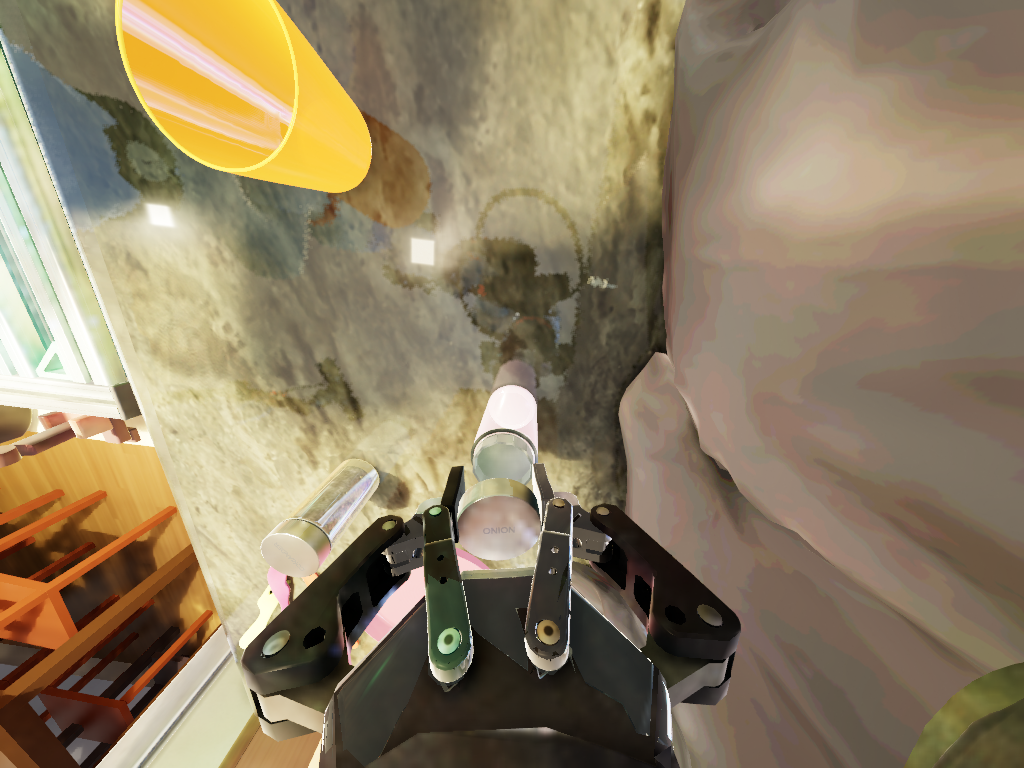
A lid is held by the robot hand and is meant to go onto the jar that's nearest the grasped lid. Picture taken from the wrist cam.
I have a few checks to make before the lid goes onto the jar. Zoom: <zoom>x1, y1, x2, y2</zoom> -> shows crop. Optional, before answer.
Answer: <zoom>410, 390, 590, 570</zoom>
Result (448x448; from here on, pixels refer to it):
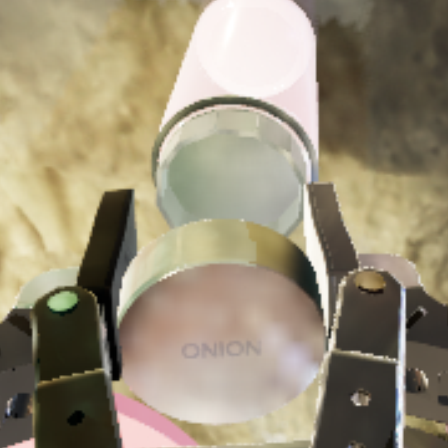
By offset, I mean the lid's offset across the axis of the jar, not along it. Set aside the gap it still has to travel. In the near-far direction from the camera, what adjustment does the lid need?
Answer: Move it nearer the camera.
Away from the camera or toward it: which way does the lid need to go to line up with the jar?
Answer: toward
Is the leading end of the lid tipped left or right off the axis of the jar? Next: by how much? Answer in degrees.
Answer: left, 7°
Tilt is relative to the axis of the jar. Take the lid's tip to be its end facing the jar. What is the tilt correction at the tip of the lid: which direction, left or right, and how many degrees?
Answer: Right, 7°
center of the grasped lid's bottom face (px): (220, 300)
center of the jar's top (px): (230, 195)
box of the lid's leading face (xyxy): [119, 217, 319, 376]
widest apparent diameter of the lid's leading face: 201 px
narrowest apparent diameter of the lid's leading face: 157 px
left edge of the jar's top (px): (154, 183)
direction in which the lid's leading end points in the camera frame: [-0.05, -0.35, 0.94]
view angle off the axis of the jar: 36°
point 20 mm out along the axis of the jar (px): (222, 251)
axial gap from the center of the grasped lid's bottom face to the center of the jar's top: 24.0 mm
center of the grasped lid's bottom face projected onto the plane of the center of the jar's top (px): (230, 228)
